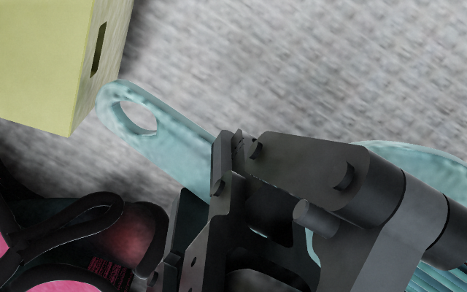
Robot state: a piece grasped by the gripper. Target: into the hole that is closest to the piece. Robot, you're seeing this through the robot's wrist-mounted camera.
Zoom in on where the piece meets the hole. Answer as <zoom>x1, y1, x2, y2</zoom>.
<zoom>30, 0, 290, 260</zoom>
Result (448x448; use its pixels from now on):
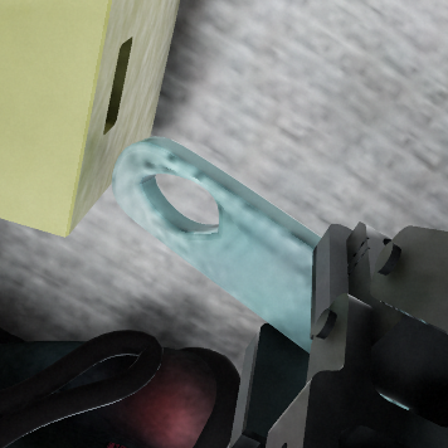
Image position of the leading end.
(124, 156)
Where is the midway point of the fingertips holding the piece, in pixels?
(330, 320)
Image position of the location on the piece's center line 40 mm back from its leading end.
(272, 262)
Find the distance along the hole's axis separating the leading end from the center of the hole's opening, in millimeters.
5 mm
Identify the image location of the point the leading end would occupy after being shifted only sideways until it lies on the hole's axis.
(140, 93)
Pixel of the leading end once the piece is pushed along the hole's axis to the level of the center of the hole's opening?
(102, 149)
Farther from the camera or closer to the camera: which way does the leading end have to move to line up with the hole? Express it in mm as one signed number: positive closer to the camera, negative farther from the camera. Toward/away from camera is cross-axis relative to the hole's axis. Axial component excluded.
3
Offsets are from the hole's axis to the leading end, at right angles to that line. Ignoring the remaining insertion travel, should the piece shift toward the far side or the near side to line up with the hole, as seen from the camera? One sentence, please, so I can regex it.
It should shift toward the near side.
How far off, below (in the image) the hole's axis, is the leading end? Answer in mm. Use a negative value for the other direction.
14
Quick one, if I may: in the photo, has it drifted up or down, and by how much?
Down, 14 mm
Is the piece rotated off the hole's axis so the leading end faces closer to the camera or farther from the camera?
Farther
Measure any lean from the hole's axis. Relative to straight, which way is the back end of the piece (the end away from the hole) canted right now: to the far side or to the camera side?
Camera side
